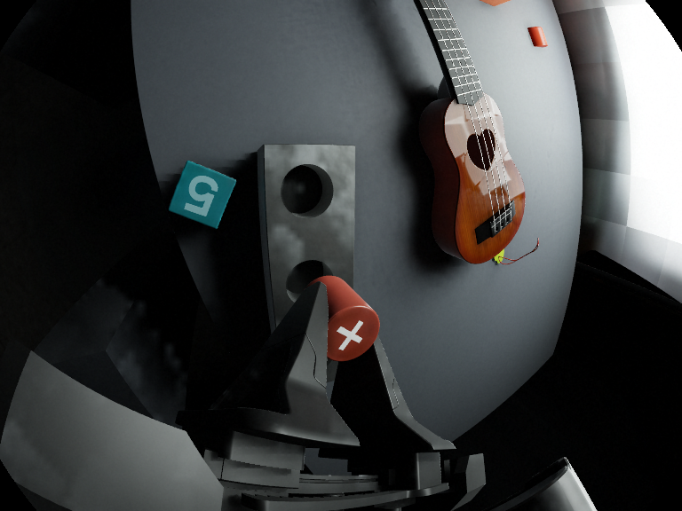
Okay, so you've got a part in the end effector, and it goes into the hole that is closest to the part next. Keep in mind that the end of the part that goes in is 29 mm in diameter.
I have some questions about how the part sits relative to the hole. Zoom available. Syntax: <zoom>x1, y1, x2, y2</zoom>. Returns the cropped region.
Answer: <zoom>240, 230, 360, 350</zoom>
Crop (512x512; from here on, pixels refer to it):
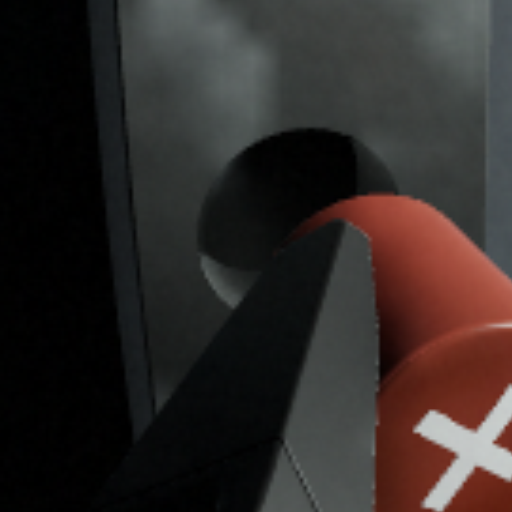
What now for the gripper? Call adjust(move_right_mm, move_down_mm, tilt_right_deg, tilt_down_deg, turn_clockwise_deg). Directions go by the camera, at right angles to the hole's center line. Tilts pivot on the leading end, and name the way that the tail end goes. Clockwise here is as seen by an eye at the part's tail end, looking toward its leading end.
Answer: adjust(-0.6, 0.2, -2, -3, 0)
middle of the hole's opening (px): [302, 230]
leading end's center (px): [362, 301]
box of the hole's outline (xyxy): [197, 128, 401, 325]
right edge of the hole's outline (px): [403, 215]
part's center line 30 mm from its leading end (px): [474, 437]
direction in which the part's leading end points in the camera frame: [-0.42, -0.32, 0.85]
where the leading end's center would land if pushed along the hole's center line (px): [306, 228]
